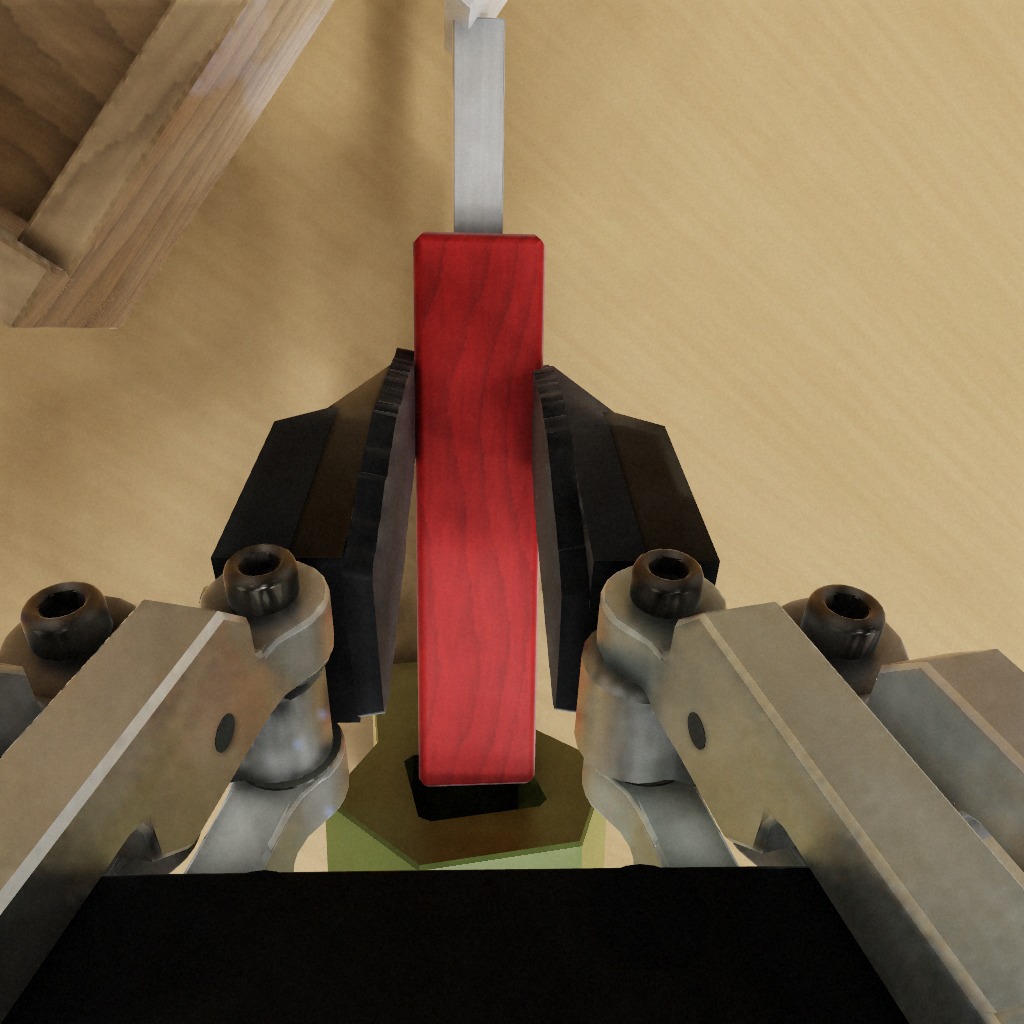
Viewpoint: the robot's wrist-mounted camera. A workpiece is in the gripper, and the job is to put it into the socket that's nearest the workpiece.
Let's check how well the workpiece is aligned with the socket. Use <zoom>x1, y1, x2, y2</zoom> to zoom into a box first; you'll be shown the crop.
<zoom>220, 350, 840, 970</zoom>
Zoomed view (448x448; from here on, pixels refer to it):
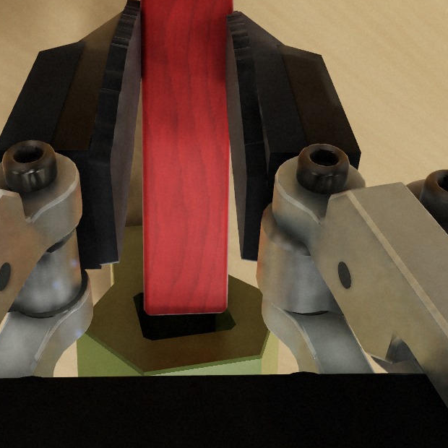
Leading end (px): [184, 296]
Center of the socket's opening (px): [182, 310]
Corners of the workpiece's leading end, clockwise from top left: [145, 279], [219, 277], [228, 316], [143, 319]
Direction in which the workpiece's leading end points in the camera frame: [-0.01, 0.98, 0.21]
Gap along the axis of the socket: 2.2 mm
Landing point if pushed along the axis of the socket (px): [184, 305]
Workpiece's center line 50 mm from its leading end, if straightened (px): [184, 79]
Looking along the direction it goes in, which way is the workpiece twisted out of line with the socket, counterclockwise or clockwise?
It's twisted 9.4° clockwise out of line.
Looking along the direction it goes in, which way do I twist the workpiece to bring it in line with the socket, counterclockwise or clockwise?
Twist it 9.4° counterclockwise.
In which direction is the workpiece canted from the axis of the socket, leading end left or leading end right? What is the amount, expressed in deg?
Left, 0.3°
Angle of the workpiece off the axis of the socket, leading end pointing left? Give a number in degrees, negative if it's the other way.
+0.3
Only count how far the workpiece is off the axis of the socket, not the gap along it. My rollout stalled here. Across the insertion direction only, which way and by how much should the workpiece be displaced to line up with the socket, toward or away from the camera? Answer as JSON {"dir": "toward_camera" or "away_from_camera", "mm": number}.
{"dir": "toward_camera", "mm": 2.0}
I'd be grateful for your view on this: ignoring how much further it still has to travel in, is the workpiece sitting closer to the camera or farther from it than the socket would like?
farther
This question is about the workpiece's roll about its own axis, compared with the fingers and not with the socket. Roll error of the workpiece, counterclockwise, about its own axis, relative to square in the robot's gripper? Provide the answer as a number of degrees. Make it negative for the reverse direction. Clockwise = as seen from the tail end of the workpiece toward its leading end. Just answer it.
+2.9
